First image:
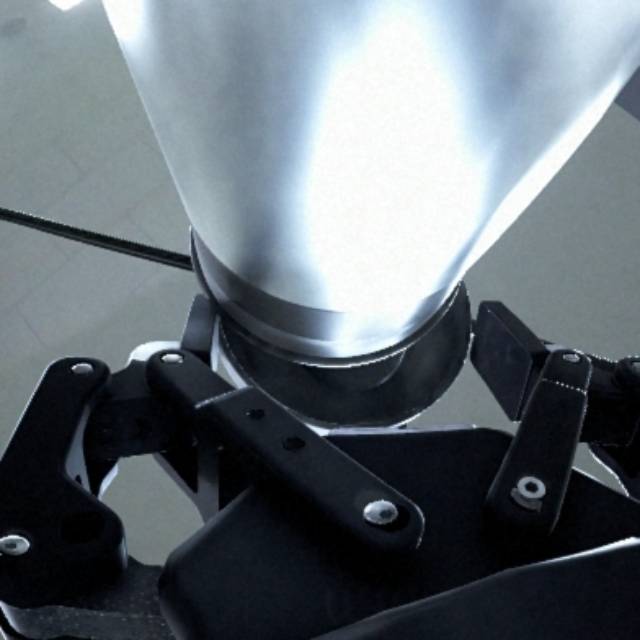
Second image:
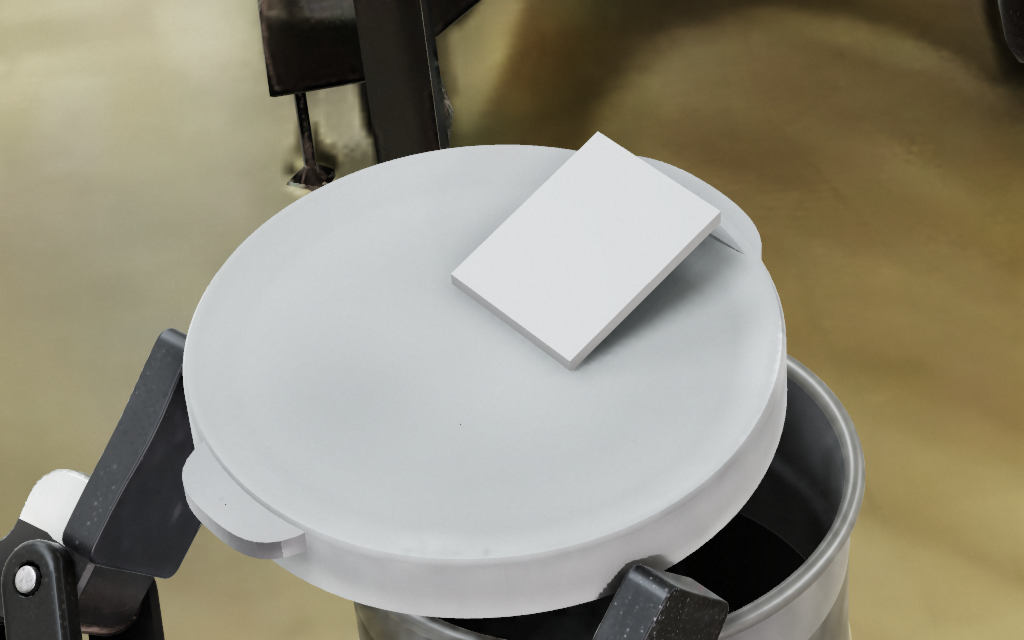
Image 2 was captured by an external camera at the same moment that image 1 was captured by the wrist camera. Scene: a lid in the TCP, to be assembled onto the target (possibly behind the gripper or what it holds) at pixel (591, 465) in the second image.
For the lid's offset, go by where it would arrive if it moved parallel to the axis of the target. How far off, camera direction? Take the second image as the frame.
5 mm too close to the camera.
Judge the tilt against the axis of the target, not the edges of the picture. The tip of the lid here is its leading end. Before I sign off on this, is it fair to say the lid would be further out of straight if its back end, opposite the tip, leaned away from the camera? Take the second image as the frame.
No
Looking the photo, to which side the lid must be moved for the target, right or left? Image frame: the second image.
Right
